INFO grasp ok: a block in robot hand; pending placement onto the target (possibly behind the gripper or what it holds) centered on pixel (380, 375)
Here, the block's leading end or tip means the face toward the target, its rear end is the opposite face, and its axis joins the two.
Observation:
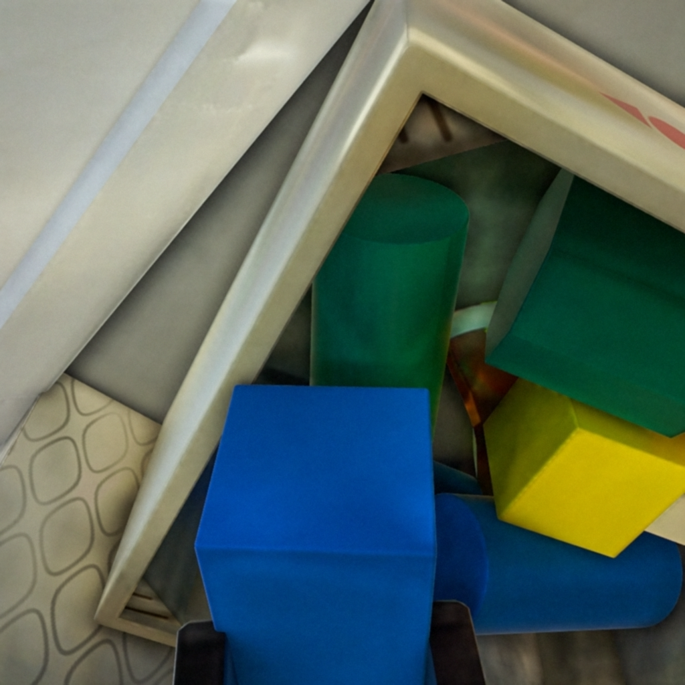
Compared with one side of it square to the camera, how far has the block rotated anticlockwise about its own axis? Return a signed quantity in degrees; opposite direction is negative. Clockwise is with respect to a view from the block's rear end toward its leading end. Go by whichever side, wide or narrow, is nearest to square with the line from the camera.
5

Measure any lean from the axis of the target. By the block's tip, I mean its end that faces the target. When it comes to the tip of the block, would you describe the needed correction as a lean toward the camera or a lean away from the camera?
Away

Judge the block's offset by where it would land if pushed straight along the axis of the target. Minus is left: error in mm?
-7 mm

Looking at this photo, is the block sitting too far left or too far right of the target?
It's sitting too far left.

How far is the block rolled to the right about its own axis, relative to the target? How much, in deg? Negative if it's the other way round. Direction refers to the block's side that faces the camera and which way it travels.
-4

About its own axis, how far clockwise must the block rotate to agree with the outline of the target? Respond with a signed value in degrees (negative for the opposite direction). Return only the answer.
4

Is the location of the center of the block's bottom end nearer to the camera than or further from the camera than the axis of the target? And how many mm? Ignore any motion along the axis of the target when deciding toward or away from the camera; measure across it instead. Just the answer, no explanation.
Further, 7 mm

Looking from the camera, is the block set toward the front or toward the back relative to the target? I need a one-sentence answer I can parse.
It is set toward the back.

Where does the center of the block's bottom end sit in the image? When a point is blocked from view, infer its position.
[336, 510]

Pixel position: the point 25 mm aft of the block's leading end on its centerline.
[326, 647]

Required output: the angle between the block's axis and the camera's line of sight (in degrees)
52 degrees

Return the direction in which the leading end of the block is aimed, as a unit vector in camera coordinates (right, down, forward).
[0.06, -0.63, 0.77]

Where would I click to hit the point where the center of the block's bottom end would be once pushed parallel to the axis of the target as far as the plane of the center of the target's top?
[343, 400]

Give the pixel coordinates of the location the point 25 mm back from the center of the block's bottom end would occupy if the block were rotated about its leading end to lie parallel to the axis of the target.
[328, 643]
